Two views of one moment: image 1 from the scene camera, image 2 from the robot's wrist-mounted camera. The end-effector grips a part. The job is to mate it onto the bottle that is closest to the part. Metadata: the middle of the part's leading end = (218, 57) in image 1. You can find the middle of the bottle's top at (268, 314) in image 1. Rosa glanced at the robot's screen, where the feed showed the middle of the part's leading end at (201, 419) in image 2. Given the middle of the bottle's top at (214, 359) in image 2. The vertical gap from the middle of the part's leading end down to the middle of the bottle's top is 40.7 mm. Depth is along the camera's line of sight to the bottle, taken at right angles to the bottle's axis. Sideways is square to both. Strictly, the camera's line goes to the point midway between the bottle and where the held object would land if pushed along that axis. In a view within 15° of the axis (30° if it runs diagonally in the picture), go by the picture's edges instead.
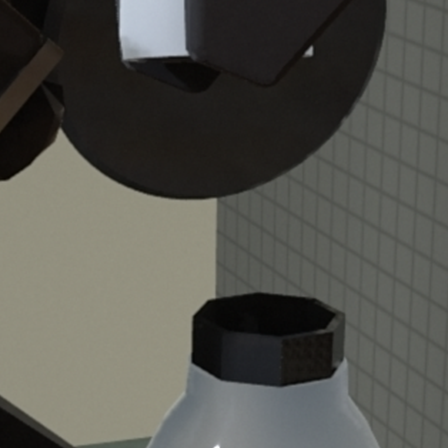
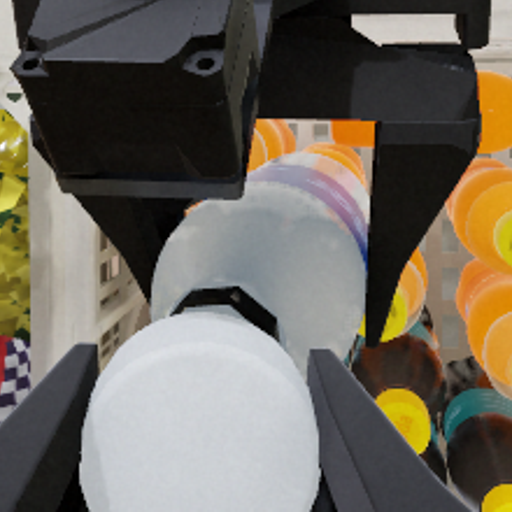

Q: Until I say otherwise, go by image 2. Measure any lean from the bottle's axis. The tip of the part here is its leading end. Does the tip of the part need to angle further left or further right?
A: Further right
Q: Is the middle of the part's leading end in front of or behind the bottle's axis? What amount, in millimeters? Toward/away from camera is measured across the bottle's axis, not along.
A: In front, 9.1 mm
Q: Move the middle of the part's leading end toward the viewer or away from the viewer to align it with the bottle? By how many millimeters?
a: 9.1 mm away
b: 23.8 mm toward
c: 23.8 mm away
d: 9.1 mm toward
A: a
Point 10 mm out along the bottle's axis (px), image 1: (269, 254)
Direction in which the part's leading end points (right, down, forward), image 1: [0.03, 0.99, 0.13]
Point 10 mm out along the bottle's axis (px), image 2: (202, 379)
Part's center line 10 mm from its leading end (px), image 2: (199, 457)
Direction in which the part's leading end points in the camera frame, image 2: [0.01, -0.04, 1.00]
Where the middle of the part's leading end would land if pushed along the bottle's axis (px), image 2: (251, 328)
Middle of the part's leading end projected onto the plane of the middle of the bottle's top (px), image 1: (215, 305)
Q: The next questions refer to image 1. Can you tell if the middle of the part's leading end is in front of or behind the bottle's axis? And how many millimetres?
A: Behind, 4.0 mm
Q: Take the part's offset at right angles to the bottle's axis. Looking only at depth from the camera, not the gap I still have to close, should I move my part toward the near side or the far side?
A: Toward the near side.
